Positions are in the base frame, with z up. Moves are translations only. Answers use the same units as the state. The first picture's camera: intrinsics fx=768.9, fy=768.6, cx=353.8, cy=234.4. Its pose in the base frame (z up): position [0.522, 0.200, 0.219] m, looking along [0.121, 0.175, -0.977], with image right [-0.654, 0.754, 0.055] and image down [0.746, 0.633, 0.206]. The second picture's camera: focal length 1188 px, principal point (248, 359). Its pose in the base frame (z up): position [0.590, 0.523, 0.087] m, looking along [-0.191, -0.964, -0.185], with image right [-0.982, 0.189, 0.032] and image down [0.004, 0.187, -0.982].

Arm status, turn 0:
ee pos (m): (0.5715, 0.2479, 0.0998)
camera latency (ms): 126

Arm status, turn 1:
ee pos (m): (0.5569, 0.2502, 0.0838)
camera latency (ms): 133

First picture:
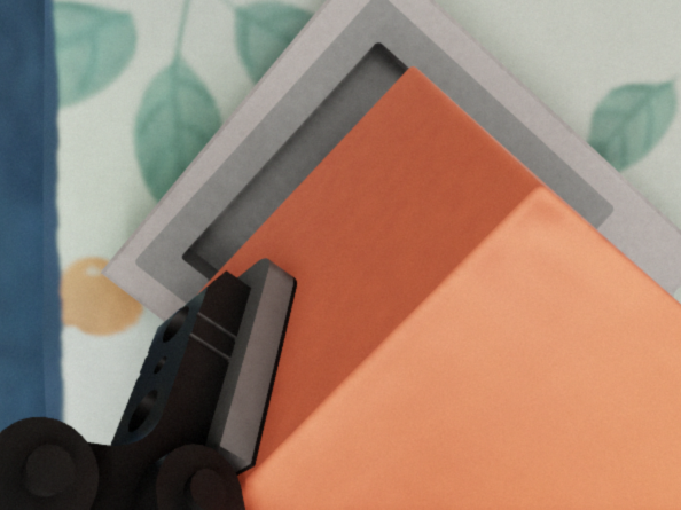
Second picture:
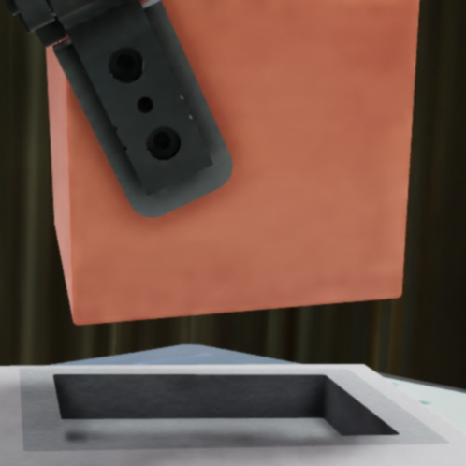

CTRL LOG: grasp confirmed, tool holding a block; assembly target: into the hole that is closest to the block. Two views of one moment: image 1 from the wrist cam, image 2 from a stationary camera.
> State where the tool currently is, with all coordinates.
(0.5569, 0.2502, 0.0838)

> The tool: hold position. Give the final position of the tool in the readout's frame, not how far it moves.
(0.5569, 0.2502, 0.0838)

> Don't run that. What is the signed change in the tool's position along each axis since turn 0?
(-0.0146, 0.0023, -0.0160)
